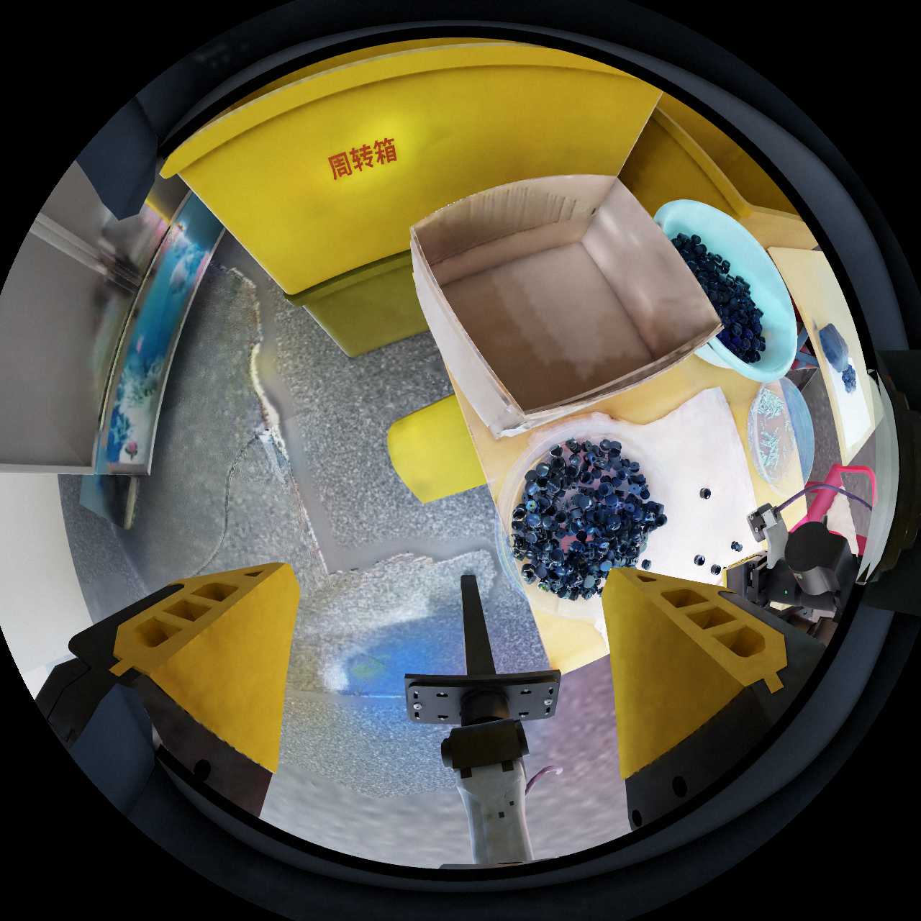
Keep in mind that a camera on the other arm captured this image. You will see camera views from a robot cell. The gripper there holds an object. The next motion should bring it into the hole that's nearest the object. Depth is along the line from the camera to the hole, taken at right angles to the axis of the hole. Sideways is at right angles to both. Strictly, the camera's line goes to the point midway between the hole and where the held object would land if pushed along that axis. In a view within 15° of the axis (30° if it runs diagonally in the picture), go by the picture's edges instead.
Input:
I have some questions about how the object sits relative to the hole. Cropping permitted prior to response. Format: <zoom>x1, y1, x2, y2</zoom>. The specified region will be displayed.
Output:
<zoom>660, 530, 760, 630</zoom>
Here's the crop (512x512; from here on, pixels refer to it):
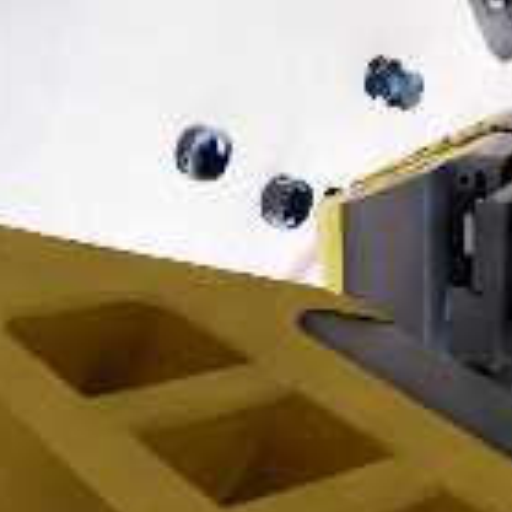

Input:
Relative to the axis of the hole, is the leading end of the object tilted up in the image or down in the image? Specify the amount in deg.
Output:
Can't tell exactly from this view: probably between 6° up and 24° down. I'd look again from closer, or from another side.

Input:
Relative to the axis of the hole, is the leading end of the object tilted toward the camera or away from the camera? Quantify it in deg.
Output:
Can't tell exactly from this view: somewhere between 15° toward and 15° away. A closer look or another angle would help.

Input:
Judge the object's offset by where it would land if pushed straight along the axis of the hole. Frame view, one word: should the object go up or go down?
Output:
down

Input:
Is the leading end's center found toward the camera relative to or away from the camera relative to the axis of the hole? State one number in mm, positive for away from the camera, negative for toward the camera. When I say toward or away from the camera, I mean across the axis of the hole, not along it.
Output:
-1.9

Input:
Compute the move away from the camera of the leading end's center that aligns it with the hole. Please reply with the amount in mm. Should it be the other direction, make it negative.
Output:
1.9
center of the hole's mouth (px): [296, 206]
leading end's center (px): [328, 207]
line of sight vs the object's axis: 55°
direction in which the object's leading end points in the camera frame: [-0.15, 0.06, 0.99]
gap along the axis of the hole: 15.3 mm
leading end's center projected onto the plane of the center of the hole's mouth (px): [296, 196]
